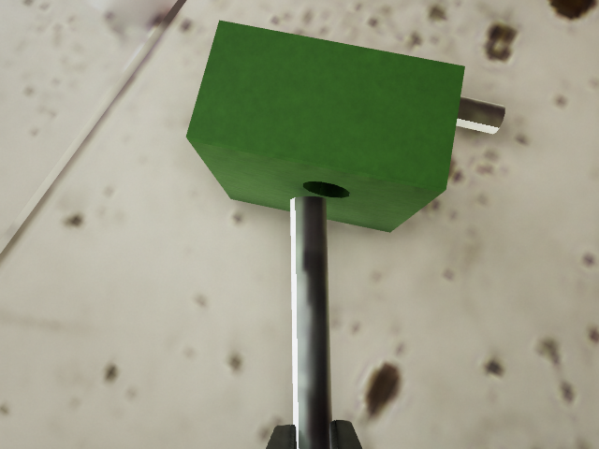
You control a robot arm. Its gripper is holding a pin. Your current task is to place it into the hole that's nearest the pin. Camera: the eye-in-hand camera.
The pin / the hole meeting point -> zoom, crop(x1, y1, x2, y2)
crop(200, 130, 400, 330)
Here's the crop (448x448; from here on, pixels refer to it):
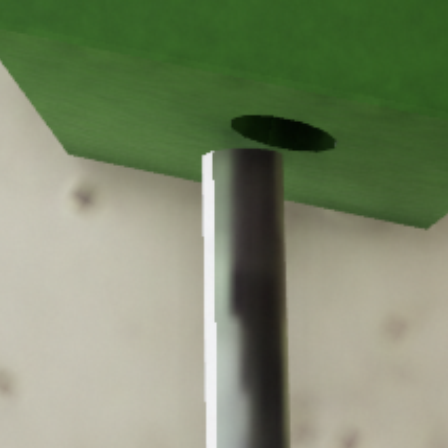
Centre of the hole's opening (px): (283, 134)
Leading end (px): (242, 157)
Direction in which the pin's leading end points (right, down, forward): [-0.02, -0.99, 0.17]
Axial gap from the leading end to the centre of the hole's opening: 2.3 mm
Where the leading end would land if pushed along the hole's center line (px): (246, 138)
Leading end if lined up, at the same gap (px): (278, 154)
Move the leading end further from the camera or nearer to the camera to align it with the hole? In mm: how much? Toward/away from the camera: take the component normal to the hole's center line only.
Nearer, 4.7 mm
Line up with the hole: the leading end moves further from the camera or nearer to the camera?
Nearer
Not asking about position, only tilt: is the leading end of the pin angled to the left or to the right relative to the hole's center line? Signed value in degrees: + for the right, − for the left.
-13
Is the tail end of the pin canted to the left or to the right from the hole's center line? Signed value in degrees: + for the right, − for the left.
13
